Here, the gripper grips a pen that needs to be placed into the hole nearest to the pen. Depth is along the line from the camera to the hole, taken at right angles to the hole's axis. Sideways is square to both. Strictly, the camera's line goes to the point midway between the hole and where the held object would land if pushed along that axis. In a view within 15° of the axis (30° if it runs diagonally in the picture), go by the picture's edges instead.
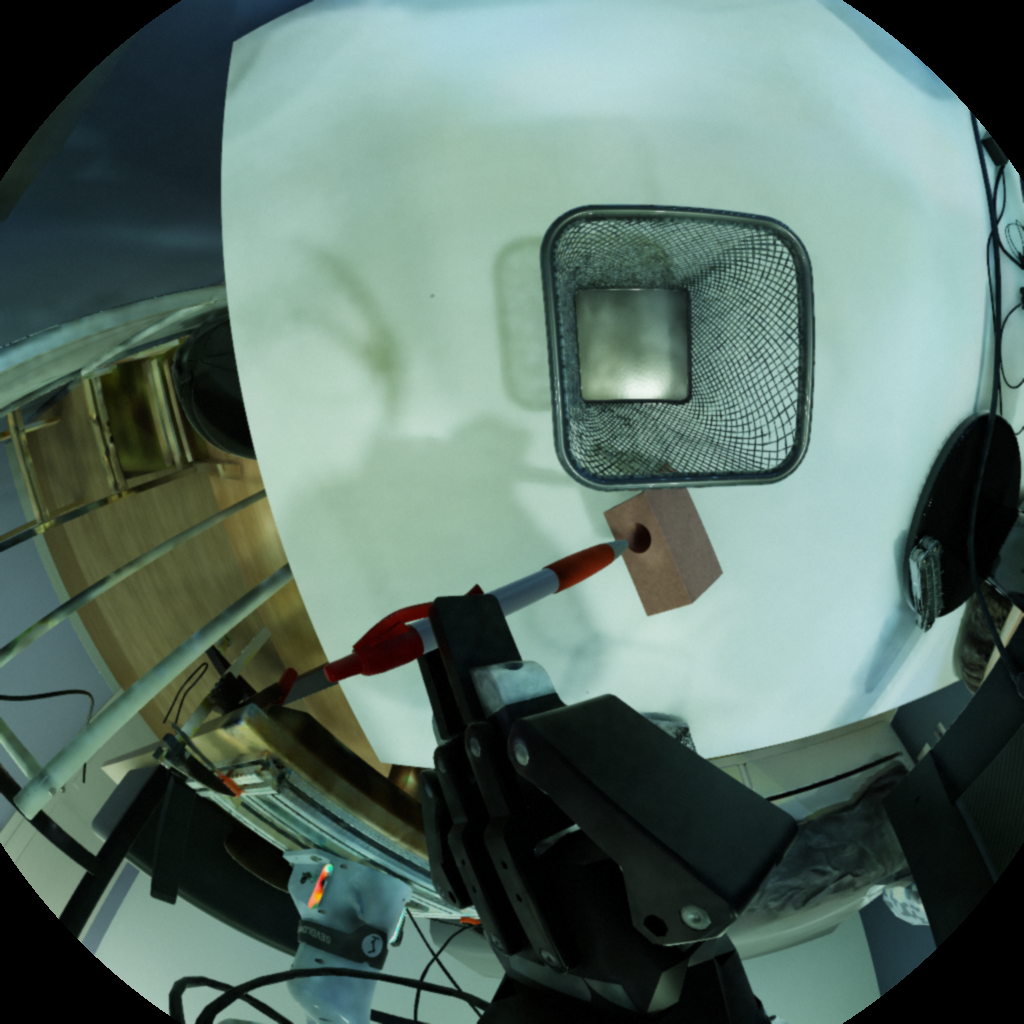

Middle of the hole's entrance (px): (637, 538)
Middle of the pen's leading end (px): (625, 544)
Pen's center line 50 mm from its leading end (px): (558, 576)
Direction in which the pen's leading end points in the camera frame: [0.72, -0.19, 0.67]
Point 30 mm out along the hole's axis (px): (602, 555)
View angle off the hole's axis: 33°
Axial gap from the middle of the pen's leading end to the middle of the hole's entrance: 4.4 mm
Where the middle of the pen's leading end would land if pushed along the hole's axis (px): (629, 541)
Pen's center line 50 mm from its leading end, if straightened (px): (558, 576)
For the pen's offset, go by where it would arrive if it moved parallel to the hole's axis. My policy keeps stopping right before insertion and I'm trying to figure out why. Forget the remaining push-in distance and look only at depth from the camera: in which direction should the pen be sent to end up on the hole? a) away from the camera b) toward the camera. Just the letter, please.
b
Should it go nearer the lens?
Yes
